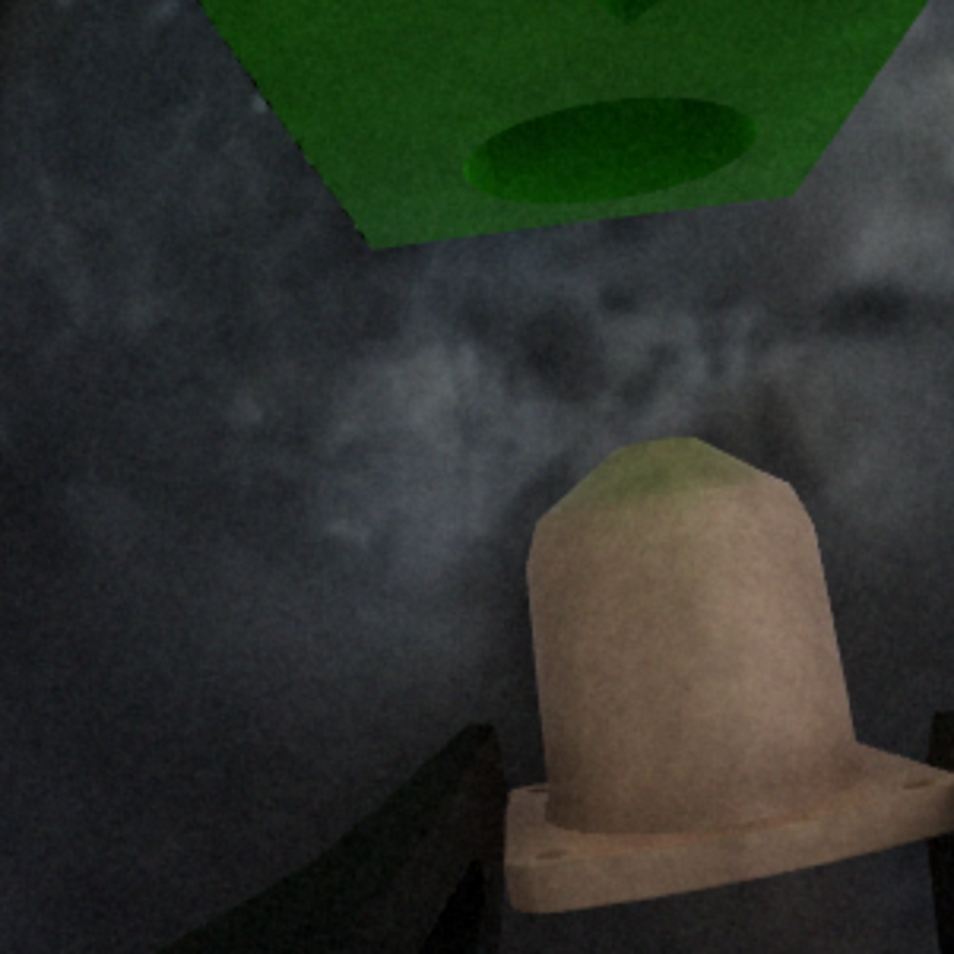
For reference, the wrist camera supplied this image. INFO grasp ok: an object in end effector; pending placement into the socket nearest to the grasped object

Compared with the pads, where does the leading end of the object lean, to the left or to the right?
Left

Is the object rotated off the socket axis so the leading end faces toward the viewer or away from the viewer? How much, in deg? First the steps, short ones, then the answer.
If it were straight, the object would be seen about 87° from end-on
It's seen about 82° from end-on
Its tail end leans 87 - 82 = 5° toward the viewer, so its leading end points away from the viewer
So: 5 degrees away
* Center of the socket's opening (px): (610, 156)
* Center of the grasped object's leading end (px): (655, 446)
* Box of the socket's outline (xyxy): [463, 97, 756, 203]
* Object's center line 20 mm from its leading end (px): (682, 631)
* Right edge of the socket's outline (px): (755, 136)
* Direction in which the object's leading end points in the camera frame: [-0.14, -0.95, 0.27]
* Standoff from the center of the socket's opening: 32.0 mm
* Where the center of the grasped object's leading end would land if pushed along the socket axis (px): (613, 164)
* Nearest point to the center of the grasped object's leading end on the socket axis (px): (654, 445)
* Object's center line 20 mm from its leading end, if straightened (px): (683, 630)
